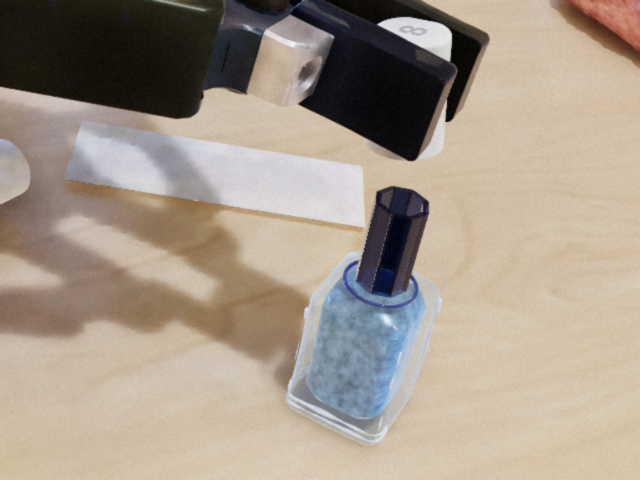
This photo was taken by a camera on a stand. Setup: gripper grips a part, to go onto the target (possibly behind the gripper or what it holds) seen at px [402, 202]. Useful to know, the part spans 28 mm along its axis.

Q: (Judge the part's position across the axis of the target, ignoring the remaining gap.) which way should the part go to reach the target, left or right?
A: right
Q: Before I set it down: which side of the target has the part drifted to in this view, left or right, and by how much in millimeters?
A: Left, 3.2 millimeters
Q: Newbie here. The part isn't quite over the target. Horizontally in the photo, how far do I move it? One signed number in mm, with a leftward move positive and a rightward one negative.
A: -3.2 mm
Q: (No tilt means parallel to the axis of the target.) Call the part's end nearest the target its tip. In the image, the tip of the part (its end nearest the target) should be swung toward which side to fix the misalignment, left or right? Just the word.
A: left
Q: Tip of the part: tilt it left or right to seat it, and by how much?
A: Left by 9°
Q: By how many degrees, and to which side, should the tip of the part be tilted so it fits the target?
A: 9° to the left
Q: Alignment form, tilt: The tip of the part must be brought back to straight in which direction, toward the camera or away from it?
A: The tip must be brought back 3° away from the camera.
